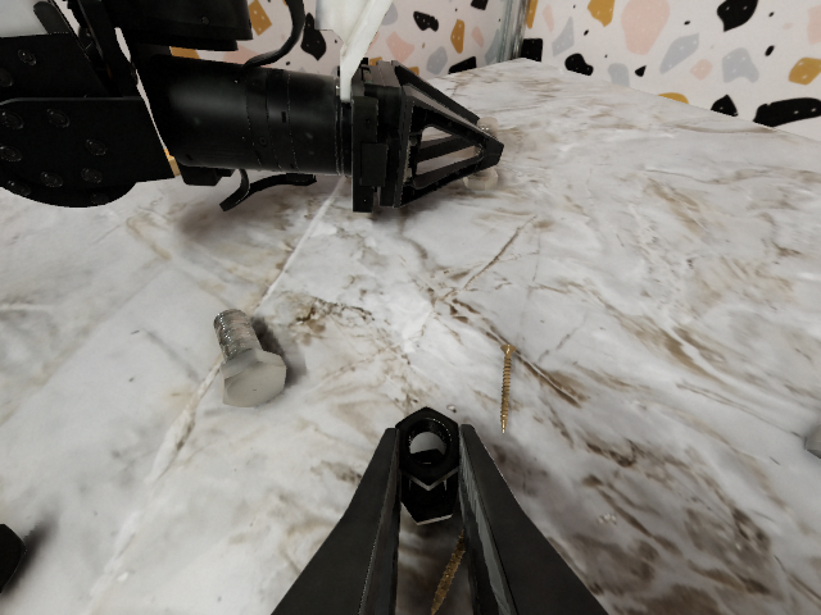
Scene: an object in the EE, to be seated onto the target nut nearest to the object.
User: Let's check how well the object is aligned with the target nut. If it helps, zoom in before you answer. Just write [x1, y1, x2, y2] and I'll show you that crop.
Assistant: [340, 380, 530, 570]
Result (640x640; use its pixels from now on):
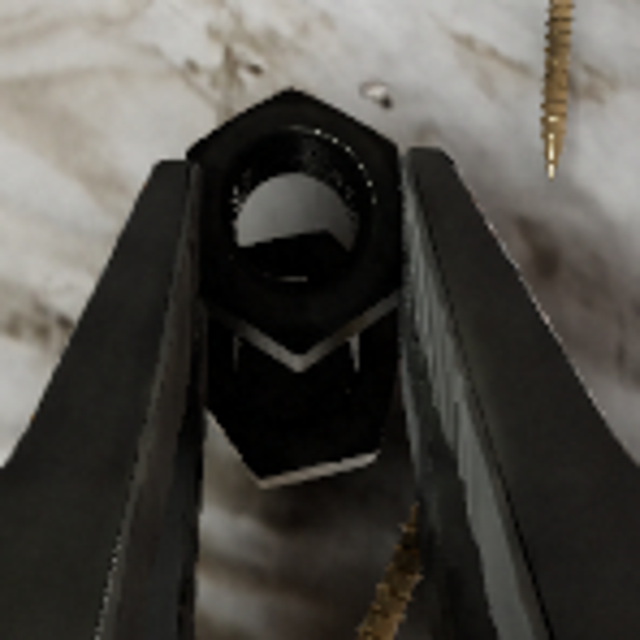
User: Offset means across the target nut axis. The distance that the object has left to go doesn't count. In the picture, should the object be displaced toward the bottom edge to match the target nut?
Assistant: Yes
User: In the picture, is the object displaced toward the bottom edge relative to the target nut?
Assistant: No
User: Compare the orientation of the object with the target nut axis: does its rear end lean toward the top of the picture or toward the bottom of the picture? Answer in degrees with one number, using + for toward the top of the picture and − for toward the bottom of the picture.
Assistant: -2
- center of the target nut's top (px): (294, 345)
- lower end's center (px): (294, 238)
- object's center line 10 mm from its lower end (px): (294, 213)
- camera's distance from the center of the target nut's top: 12.1 cm
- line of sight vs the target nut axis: 9 deg
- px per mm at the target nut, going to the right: 9.9
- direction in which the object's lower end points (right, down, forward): [0.05, 0.61, 0.79]
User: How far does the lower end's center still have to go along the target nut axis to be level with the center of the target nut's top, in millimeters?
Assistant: Hard to tell from nearly end-on: probably 2 to 15 mm. A look from the side would help.
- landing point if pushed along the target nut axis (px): (294, 251)
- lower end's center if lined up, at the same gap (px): (294, 335)
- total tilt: 2 deg
